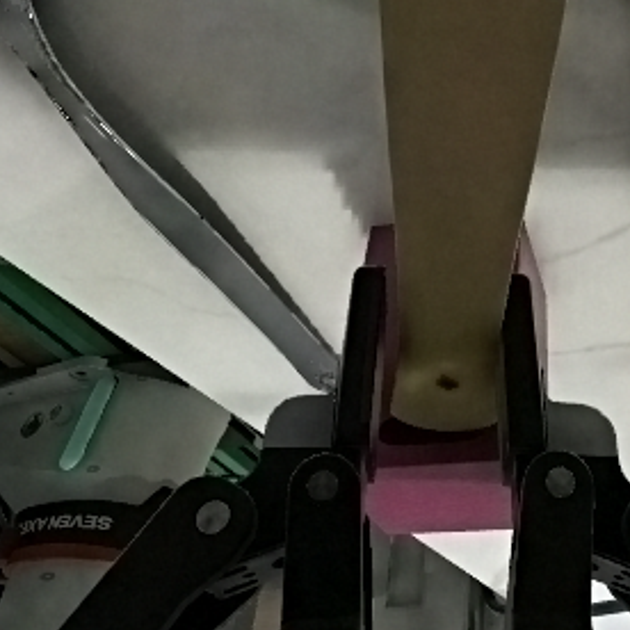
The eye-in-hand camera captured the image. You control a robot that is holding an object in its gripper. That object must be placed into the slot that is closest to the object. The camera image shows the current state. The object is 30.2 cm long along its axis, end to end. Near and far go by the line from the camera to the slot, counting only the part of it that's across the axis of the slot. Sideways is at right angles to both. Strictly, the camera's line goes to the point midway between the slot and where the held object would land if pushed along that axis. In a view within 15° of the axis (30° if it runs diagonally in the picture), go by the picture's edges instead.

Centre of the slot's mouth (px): [432, 426]
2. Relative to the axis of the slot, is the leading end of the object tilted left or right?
Left
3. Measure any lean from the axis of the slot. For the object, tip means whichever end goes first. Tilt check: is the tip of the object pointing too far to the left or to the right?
left
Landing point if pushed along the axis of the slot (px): [447, 424]
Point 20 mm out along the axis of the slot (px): [406, 388]
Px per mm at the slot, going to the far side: 3.6
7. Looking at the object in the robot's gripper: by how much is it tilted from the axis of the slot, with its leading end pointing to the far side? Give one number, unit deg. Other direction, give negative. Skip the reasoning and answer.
10.5
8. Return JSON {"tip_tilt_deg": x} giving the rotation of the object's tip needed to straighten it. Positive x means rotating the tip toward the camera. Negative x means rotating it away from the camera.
{"tip_tilt_deg": 10.5}
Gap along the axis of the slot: 0.0031 m
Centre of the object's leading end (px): [444, 419]
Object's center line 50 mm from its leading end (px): [452, 303]
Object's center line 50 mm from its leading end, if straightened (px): [372, 304]
